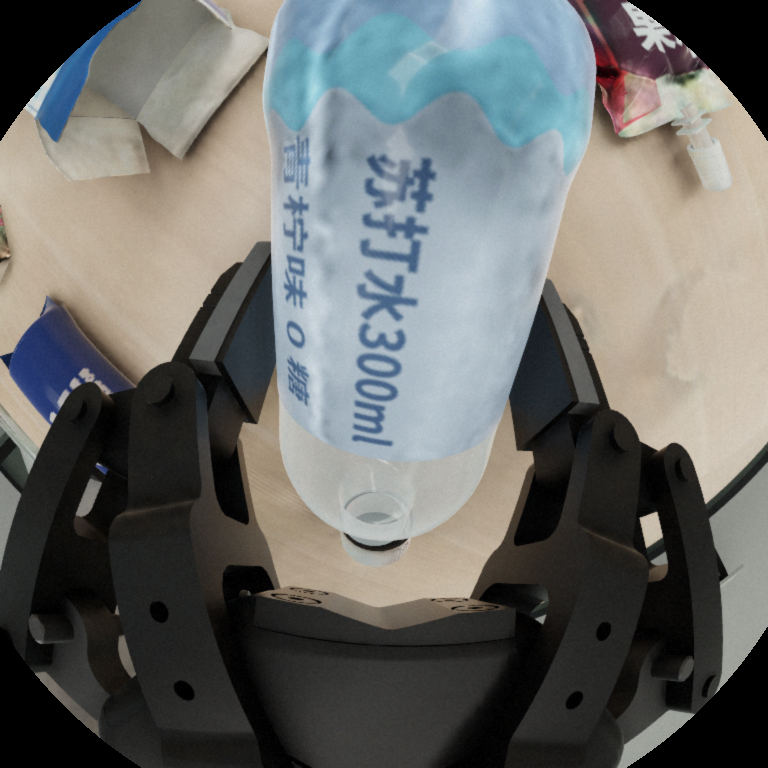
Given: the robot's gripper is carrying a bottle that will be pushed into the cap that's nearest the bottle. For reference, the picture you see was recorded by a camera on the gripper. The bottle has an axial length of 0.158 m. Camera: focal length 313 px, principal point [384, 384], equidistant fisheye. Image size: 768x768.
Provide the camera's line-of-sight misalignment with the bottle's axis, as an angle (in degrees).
30

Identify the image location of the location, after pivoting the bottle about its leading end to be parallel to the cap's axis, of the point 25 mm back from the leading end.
[375, 478]

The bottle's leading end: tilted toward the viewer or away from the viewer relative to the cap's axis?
Away

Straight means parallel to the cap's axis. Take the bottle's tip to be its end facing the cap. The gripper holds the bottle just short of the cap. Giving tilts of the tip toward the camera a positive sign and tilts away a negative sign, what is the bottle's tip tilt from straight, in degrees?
-3°

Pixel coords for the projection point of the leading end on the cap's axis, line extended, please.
[377, 514]

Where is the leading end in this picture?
[373, 517]

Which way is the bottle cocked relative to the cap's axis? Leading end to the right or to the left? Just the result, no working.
Left

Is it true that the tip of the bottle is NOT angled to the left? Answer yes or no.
no

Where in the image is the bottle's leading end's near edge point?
[371, 545]

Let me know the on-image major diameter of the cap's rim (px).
66

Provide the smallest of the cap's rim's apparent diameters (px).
54

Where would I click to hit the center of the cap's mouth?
[377, 518]

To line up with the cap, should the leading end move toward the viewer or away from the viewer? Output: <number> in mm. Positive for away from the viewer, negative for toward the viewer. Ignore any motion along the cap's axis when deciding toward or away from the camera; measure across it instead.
1.9

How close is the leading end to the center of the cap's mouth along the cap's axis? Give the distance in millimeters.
3.3 mm

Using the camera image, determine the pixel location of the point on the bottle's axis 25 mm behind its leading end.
[378, 481]

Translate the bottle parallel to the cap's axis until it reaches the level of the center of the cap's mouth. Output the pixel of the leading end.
[373, 521]

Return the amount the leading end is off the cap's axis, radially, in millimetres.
2.4
